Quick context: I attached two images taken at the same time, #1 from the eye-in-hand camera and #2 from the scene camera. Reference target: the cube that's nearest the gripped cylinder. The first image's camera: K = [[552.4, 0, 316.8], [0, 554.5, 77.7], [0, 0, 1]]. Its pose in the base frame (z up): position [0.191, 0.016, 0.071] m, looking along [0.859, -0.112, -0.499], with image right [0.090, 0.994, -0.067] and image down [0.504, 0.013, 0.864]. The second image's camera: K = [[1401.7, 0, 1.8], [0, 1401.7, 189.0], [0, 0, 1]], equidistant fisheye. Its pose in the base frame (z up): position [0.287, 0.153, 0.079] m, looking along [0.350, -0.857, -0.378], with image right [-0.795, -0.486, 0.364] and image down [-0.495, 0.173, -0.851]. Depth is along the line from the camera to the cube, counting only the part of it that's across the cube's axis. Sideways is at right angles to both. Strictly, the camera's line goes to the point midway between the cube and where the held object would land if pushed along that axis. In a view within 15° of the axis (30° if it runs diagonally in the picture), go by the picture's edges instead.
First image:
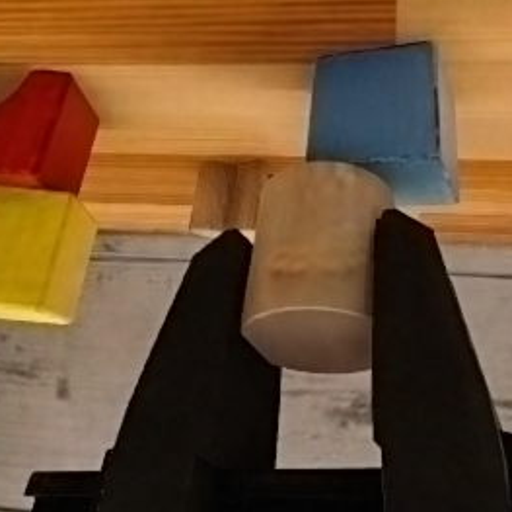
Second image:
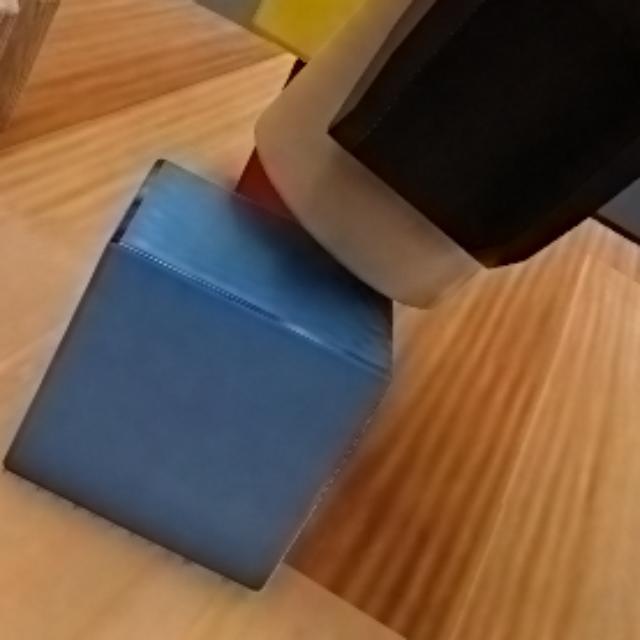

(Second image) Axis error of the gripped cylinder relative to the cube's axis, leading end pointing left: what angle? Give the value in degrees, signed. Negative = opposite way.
16
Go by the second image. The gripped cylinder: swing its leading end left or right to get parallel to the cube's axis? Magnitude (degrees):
Right, 16°
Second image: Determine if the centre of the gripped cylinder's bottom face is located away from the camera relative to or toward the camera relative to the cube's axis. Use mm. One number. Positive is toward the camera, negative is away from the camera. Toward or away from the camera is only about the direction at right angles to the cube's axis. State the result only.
-12.0
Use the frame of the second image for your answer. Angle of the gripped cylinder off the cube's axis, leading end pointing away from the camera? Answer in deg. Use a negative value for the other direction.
4
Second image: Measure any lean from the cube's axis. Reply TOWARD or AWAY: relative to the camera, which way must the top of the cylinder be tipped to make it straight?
AWAY
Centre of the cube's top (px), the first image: (386, 187)
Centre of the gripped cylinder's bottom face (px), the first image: (328, 201)
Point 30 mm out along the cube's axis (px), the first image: (386, 332)
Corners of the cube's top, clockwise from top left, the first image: (301, 167), (441, 157), (462, 205), (345, 210)
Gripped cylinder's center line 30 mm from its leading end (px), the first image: (319, 342)
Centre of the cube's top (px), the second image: (267, 255)
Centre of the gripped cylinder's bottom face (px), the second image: (351, 210)
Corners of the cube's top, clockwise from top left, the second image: (157, 153), (398, 269), (397, 378), (107, 238)
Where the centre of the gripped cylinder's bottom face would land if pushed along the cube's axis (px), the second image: (332, 247)
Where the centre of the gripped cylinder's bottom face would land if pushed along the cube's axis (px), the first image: (329, 179)
